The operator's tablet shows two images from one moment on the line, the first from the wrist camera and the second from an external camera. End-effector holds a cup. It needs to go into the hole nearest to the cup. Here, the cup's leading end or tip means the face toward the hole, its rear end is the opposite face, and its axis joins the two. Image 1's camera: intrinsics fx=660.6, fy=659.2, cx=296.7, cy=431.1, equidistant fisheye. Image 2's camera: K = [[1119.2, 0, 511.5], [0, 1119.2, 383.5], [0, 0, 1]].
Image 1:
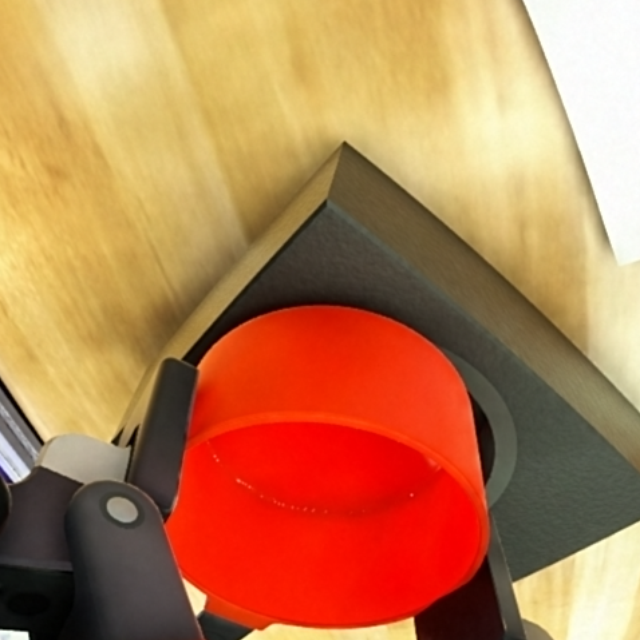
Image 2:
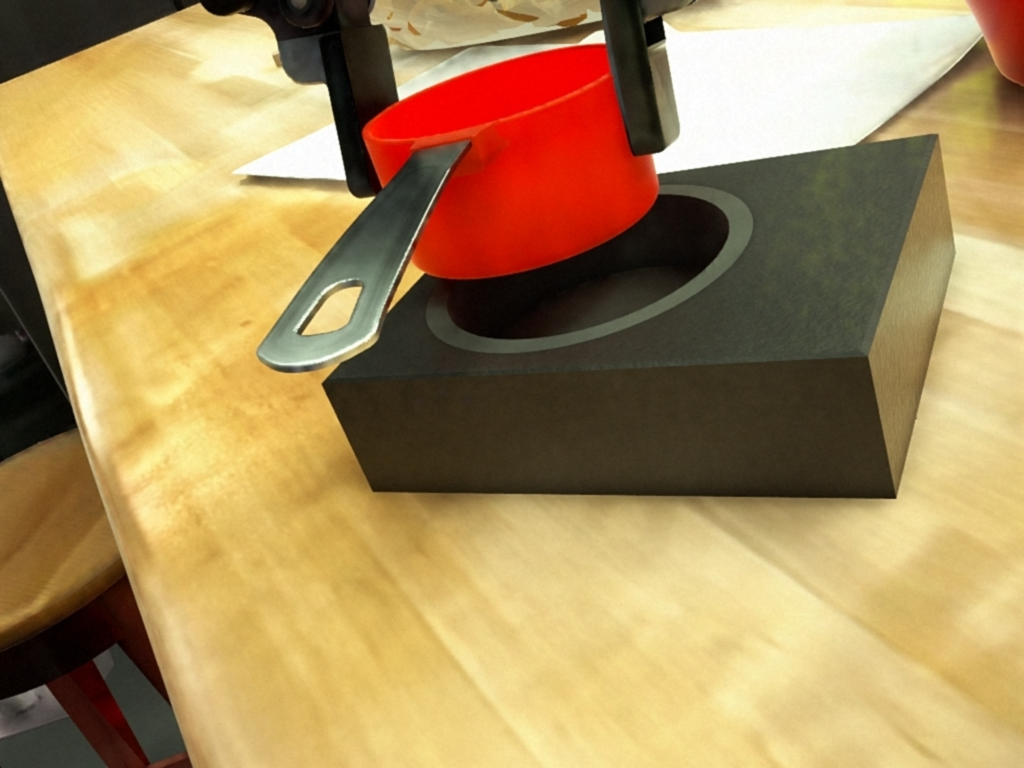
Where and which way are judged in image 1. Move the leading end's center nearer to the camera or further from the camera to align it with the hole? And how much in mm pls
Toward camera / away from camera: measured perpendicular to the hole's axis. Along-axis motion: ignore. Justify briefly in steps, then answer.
Image 1: leading end at [329, 420], hole at [356, 455]
Image 2: leading end at [534, 226], hole at [584, 261]
Let g be the gap along the axis, d the offset away from image 1's camera, and s the offset to the right in image 1
s ≈ -7.2 mm
In image 1 it looks -6.4 mm out along the axis: 0.74 g + 0.67 d + 0.02 s = -6.4
In image 2 it looks 11.4 mm out along the axis: 0.92 g - 0.39 d + 0.03 s = 11.4
Solving: g = 5.9 mm, d = -15.9 mm
=> 15.9 mm further
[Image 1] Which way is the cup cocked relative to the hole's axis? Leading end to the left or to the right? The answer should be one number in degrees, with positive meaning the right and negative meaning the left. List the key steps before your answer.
Leading end at [329, 420]
30 mm back along its center line: [315, 531]
If it were straight, that would be at [307, 534]
The difference has a component of 7.5 px to the right
At about 5.49 px/mm, that's 7.5 / 5.49 = 1.4 mm
Its rear end leans asin(1.4 / 30) = 3° that way, so its leading end points to the left
=> -3
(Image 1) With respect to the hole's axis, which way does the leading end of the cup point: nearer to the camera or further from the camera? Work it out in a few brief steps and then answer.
If it were straight, the cup would be seen about 45° from end-on
It's seen about 42° from end-on
Its rear end leans 45 - 42 = 3° nearer to the camera, so its leading end points further from the camera
=> Further
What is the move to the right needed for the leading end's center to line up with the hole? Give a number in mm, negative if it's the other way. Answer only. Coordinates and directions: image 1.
7.2
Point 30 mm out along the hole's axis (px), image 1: [340, 560]
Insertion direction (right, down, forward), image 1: [0.16, -0.71, 0.69]
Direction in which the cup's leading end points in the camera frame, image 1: [0.12, -0.68, 0.72]
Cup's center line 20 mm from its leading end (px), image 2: [510, 144]
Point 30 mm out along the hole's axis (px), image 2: [543, 136]
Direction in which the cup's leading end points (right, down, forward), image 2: [0.28, 0.86, 0.43]
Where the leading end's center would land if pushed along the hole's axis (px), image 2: [542, 248]
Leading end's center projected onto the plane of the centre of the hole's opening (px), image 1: [332, 401]
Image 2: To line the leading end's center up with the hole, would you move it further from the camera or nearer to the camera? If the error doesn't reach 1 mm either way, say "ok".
Nearer
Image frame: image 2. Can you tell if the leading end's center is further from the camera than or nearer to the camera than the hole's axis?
Further
